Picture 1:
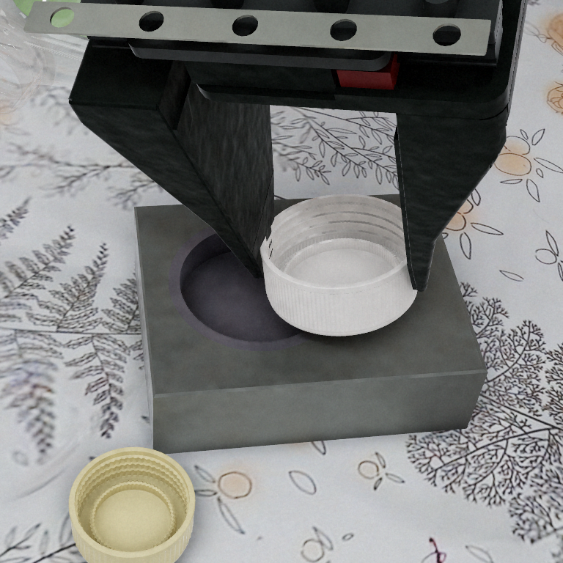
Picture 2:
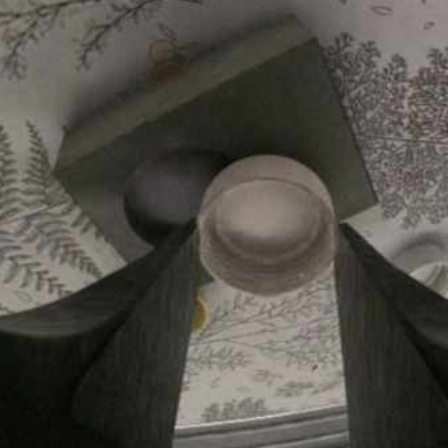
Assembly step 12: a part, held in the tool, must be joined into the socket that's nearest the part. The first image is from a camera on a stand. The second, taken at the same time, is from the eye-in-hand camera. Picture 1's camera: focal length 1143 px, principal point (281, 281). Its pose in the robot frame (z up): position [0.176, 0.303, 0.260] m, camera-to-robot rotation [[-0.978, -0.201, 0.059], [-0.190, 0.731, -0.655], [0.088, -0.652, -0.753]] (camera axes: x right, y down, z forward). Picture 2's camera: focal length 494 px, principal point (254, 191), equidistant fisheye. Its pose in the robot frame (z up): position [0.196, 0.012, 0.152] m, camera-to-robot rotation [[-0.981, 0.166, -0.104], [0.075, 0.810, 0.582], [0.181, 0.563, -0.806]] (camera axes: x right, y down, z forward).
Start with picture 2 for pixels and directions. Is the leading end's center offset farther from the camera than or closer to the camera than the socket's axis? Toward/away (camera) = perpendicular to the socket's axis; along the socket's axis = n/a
farther
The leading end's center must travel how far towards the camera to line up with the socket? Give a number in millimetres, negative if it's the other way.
+5
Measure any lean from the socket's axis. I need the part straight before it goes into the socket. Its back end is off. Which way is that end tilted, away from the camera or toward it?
Toward the camera.
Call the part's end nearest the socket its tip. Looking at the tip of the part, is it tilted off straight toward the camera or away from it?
Away
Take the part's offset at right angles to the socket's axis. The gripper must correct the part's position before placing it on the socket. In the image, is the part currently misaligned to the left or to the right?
To the right
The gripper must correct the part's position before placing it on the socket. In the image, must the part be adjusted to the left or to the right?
To the left
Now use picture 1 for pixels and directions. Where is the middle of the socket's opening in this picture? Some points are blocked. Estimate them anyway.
(255, 281)
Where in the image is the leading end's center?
(342, 289)
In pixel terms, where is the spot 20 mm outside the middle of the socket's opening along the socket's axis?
(261, 230)
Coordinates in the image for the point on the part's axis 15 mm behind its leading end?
(339, 243)
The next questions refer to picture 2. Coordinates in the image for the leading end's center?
(267, 212)
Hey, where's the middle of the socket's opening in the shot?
(188, 204)
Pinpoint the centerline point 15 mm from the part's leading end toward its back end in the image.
(266, 239)
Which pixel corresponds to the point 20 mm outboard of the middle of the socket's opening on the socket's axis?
(194, 245)
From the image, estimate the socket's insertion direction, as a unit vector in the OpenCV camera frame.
[-0.18, -0.56, 0.81]
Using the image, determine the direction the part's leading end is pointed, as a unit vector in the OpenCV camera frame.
[0.04, -0.45, 0.89]
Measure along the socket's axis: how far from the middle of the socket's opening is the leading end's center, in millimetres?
7 mm
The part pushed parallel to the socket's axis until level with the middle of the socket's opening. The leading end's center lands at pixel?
(262, 198)
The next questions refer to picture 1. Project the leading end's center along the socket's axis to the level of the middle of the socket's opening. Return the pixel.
(339, 307)
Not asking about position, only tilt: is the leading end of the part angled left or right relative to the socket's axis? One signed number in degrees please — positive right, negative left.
+11
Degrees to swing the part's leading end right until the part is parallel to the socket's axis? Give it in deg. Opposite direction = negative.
-11
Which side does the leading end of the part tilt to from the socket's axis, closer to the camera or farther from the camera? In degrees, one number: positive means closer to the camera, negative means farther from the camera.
+10
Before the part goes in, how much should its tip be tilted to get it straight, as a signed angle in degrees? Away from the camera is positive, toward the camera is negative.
+10°
